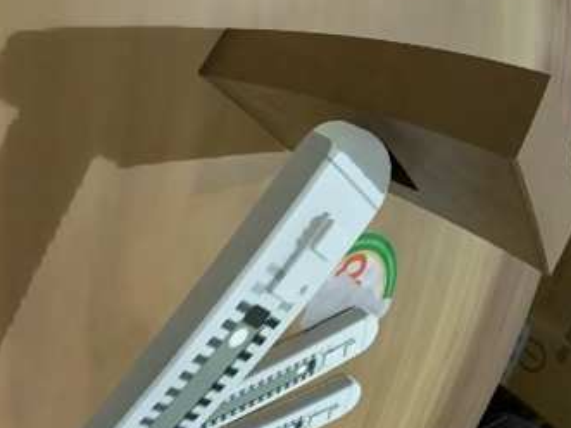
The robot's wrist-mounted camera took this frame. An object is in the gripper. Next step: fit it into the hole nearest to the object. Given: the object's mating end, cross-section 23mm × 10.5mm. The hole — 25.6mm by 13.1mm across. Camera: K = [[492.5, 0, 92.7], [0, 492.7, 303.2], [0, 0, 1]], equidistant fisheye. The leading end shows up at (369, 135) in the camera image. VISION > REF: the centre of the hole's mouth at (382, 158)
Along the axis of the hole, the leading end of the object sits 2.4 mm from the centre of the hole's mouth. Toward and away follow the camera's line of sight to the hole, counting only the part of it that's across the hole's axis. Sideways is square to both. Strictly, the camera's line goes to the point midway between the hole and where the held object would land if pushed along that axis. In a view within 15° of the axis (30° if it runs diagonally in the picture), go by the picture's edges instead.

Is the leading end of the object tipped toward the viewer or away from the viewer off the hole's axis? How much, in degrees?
Toward, 4°

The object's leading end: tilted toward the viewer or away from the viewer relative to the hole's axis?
Toward

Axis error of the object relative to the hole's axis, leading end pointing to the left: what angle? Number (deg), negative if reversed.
-5

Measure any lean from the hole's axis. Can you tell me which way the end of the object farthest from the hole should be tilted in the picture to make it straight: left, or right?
Right

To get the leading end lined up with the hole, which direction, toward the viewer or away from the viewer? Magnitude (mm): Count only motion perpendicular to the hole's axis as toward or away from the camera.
Away, 18 mm

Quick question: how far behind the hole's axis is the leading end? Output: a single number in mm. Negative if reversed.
-18

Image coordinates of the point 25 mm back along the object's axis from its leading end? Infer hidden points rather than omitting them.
(301, 229)

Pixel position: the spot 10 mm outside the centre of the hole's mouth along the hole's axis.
(362, 192)
